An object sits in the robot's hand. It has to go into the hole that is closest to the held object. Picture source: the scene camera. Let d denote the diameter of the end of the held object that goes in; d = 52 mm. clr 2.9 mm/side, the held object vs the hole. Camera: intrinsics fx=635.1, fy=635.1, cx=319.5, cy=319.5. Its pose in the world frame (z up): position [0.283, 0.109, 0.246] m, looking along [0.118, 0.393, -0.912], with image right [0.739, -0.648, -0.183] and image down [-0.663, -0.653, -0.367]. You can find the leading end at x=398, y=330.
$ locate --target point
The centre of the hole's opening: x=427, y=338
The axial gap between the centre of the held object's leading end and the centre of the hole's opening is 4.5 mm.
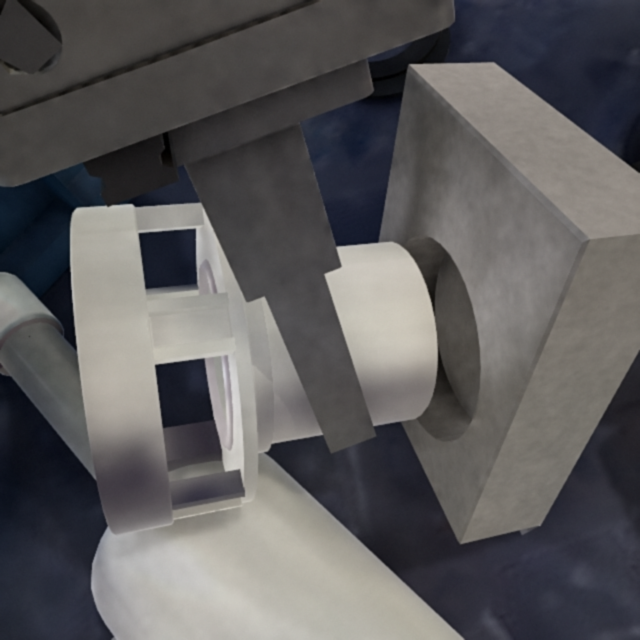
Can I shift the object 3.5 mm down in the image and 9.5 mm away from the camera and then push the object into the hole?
No. That move goes the wrong way. Shift the object 3.5 mm down in the image and 9.5 mm toward the camera. Then push it straight in.

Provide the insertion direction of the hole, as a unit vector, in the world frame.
[0.82, -0.44, -0.36]

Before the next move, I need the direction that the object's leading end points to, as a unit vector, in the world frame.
[0.82, -0.44, -0.37]

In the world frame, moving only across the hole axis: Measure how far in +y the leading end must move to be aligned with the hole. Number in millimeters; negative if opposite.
-7.3
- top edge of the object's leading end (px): x=386, y=242
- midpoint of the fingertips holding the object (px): x=321, y=359
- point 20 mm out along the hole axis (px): x=360, y=348
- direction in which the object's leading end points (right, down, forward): [0.96, -0.12, 0.26]
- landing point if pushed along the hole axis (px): x=412, y=328
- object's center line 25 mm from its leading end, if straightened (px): x=316, y=341
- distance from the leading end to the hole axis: 10.1 mm
